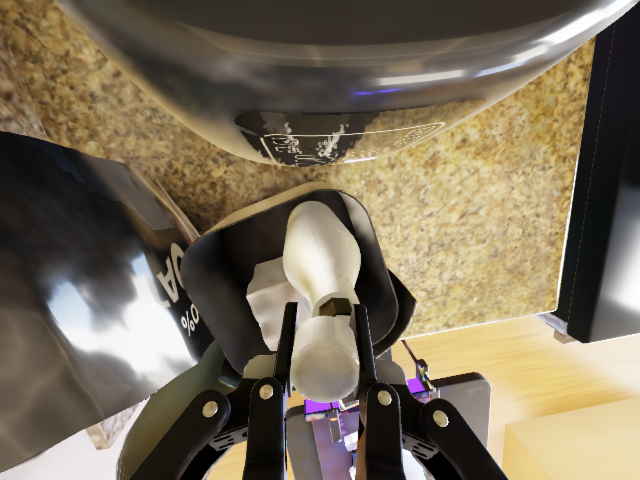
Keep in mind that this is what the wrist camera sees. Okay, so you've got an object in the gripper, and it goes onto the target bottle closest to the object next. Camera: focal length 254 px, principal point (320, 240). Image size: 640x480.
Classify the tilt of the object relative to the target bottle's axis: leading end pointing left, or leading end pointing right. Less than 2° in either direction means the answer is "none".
right
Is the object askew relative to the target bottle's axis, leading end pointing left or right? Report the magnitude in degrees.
right, 5°
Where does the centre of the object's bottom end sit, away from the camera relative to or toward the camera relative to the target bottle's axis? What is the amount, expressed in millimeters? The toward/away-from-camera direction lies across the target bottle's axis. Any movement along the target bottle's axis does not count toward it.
toward, 6 mm
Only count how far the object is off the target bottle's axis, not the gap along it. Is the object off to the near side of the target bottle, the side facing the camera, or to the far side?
near
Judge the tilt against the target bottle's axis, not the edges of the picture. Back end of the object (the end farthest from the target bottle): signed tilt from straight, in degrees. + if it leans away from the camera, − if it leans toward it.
-6°
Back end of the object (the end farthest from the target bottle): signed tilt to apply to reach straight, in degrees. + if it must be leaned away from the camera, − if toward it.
6°
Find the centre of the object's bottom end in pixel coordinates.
(324, 344)
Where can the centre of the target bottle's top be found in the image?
(342, 332)
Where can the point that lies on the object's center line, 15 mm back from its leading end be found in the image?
(324, 365)
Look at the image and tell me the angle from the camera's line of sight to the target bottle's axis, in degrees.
37°
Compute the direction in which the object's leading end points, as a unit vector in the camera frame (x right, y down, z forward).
[0.02, -0.20, 0.98]
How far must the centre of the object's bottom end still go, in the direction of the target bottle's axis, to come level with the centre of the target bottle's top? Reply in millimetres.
13 mm
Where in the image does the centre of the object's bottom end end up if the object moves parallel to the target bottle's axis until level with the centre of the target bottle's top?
(321, 328)
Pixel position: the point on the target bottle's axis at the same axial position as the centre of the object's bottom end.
(346, 349)
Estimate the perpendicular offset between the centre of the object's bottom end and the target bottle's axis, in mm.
12 mm
